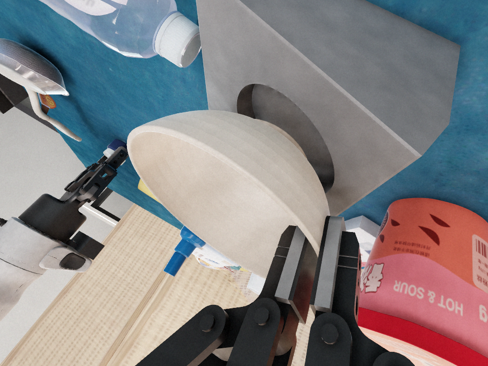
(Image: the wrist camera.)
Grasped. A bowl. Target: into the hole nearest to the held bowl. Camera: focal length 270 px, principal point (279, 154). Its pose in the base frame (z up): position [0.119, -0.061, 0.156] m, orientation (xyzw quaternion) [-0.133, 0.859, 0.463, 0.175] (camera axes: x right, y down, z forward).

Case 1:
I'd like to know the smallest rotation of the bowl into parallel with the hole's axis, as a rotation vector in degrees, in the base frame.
[-6, 15, 2]
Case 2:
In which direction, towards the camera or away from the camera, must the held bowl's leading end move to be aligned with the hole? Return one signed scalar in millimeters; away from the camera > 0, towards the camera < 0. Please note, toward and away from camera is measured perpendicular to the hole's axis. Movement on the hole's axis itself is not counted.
-0.9
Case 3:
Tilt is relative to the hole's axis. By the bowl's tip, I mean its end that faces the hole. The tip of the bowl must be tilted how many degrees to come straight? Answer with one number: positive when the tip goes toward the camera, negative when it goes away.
+11.5°
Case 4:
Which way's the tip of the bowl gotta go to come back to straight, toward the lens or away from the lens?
Toward
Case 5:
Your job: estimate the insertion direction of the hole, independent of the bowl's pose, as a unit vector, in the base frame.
[-0.34, 0.00, -0.94]
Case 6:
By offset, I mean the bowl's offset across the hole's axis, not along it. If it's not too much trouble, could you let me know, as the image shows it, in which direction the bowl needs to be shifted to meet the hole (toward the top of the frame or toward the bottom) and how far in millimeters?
Toward the top of the frame, 1.0 mm
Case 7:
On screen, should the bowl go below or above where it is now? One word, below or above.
above
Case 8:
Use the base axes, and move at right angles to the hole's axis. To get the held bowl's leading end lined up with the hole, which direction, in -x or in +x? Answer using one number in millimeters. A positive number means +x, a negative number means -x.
0.5
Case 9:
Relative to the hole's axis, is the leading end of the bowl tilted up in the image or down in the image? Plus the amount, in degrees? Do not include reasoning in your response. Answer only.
up, 10.8°
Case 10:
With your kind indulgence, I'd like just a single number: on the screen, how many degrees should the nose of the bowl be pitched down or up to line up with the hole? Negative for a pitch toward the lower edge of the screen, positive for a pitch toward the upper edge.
-10.8°
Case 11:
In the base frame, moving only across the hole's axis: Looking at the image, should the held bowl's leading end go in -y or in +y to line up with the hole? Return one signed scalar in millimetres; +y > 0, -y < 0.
-1.2
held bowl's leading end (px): (268, 154)
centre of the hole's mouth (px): (279, 143)
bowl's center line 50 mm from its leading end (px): (219, 215)
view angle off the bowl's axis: 56.1°
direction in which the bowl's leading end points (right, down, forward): [0.50, -0.65, 0.58]
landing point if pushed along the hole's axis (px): (280, 145)
